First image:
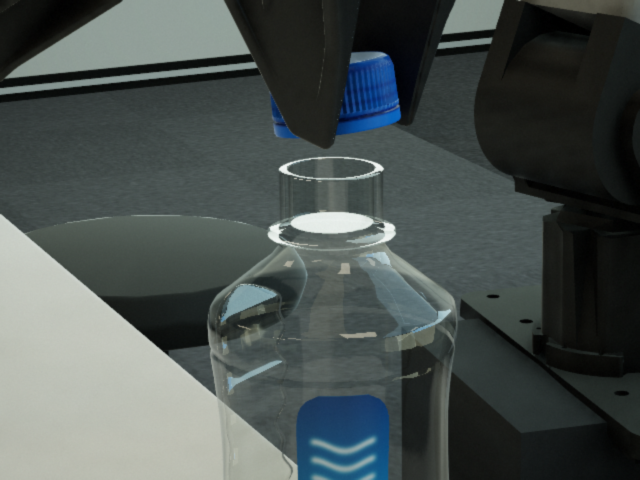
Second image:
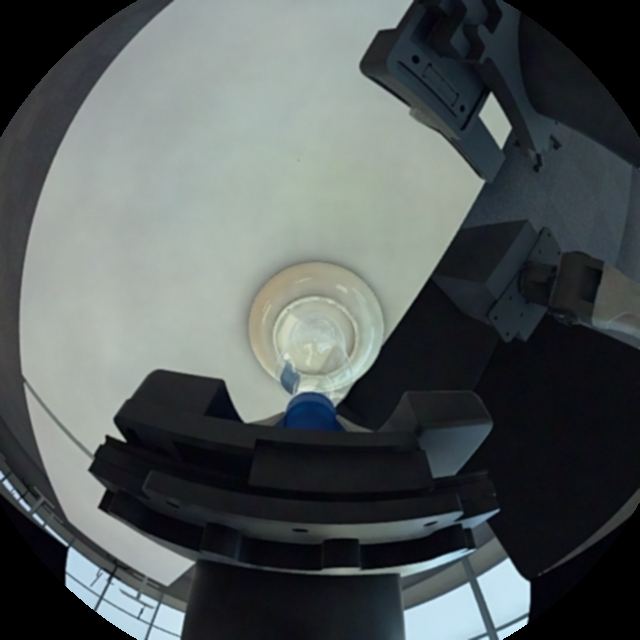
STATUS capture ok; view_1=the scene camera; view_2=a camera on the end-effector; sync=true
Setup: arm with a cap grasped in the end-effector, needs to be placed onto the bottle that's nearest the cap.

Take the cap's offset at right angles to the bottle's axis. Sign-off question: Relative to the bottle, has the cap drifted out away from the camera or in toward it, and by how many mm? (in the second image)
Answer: Out away from the camera, 2.2 mm
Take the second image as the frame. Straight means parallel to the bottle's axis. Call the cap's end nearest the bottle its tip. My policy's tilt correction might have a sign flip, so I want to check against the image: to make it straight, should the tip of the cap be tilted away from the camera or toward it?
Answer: The tip should be tilted toward the camera.
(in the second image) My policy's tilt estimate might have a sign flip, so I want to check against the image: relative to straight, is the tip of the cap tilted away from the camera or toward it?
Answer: The tip is tilted away from the camera.
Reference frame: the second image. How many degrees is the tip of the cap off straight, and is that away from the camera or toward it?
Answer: 8°, away from the camera
